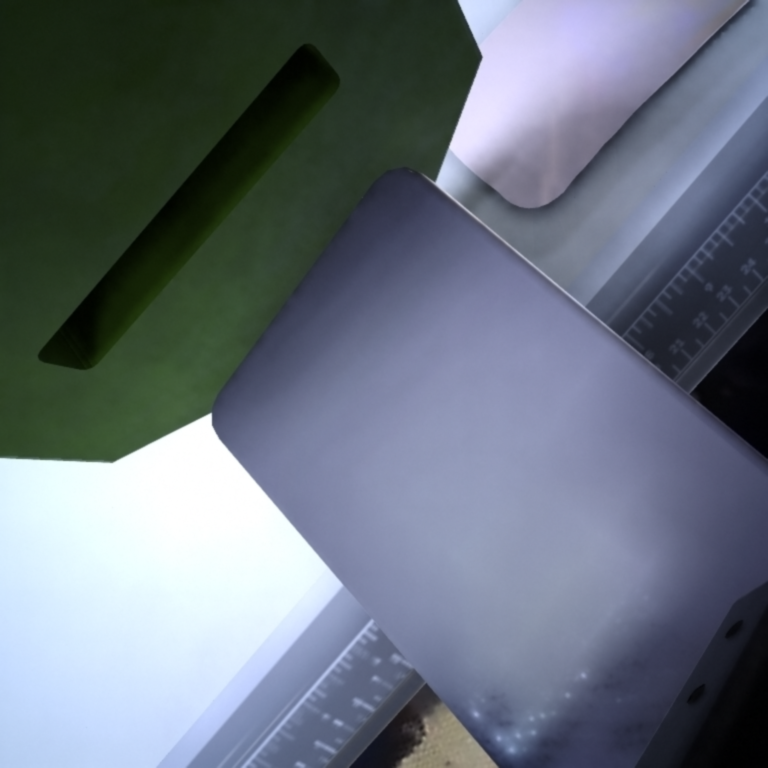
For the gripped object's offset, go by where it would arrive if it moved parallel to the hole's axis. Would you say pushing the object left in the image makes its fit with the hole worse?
No

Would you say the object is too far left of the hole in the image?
No

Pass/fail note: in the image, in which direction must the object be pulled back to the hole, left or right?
Left

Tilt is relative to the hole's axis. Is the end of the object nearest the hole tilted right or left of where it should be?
left

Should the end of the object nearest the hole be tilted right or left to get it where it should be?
right

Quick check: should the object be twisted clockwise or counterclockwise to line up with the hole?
clockwise

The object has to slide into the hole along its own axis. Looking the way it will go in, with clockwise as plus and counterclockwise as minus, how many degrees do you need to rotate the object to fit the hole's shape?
+7°

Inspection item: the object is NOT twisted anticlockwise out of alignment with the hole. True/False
False

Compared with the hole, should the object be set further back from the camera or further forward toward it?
Further forward
